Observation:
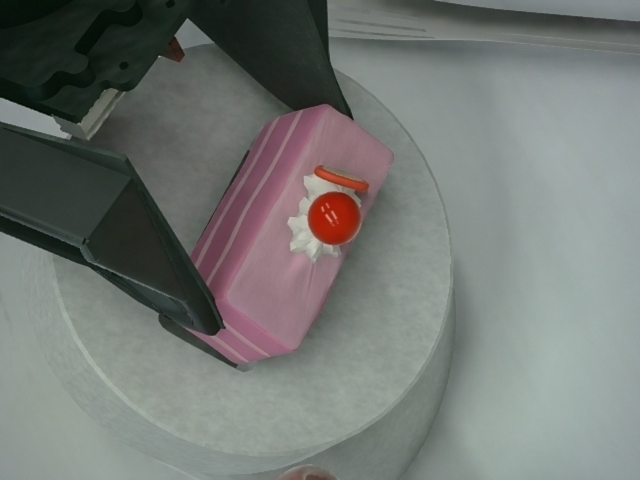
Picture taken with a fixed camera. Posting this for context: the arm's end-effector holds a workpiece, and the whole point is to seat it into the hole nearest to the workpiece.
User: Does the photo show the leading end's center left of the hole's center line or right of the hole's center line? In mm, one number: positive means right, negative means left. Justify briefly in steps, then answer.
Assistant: Leading end at (252, 239), hole at (256, 244)
Gap along the axis ≈ 4.1 mm
Pushed straight in, it lands at (248, 242)
Its miss has a component of 8.2 px left
Scale that way ≈ 3.43 px/mm
Offset = 8.2 / 3.43 = 2.4 mm
Answer: -2.4

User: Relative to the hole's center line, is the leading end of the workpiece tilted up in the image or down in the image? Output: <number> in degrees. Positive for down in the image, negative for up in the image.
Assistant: -3

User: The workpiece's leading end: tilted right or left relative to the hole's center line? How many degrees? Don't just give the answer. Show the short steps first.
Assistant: Leading end at (252, 239)
30 mm back along its center line: (306, 220)
If it were straight, that would be at (287, 211)
The difference has a component of 20.5 px right
At about 3.58 px/mm, that's 20.5 / 3.58 = 5.7 mm
Its tail end leans asin(5.7 / 30) = 11° that way, so its leading end points left
Answer: 11 degrees left

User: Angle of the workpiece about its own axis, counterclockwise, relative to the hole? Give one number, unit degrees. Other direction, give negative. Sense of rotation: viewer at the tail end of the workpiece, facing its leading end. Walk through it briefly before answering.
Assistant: Across its leading end, its midline runs from (214, 211) to (291, 266)
Matched to the hole, that would run from (213, 212) to (291, 265)
So it's rolled about 2° clockwise
Answer: -2
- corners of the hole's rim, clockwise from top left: (259, 114), (352, 168), (251, 378), (153, 324)
